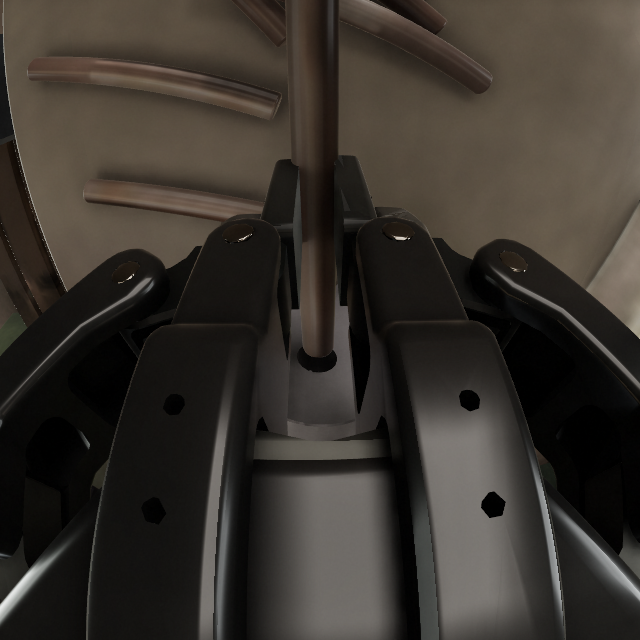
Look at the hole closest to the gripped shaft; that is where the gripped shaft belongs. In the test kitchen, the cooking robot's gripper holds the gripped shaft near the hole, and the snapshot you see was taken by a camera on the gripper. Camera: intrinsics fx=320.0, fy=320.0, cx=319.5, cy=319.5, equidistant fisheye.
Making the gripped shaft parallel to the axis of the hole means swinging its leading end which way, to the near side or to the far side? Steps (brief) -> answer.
If it were straight, the gripped shaft would be seen about 45° from end-on
It's seen about 42° from end-on
Its rear end leans 45 - 42 = 3° to the near side, so its leading end points to the far side
Final answer: Near side
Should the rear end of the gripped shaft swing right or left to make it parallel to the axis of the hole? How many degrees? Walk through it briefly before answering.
Leading end at (318, 346)
50 mm back along its center line: (316, 231)
If it were straight, that would be at (336, 228)
The difference has a component of 19.5 px left
At about 3.4 px/mm, that's 19.5 / 3.4 = 5.7 mm
Its rear end leans asin(5.7 / 50) = 7° that way, so its leading end points right
Final answer: 7° right
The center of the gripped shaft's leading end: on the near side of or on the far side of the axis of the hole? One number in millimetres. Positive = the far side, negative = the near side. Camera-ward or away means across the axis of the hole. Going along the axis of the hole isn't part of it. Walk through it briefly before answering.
Leading end at (318, 346), hole at (317, 357)
Gap along the axis ≈ 4.2 mm
Pushed straight in, it lands at (317, 354)
Its miss has a component of 3.0 px to the far side
Scale that way ≈ 1.83 px/mm
Offset = 3.0 / 1.83 = 1.6 mm
Final answer: 1.6
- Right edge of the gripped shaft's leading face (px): (333, 348)
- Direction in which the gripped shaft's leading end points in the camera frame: [0.01, 0.72, 0.69]
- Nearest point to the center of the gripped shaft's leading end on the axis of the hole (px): (318, 349)
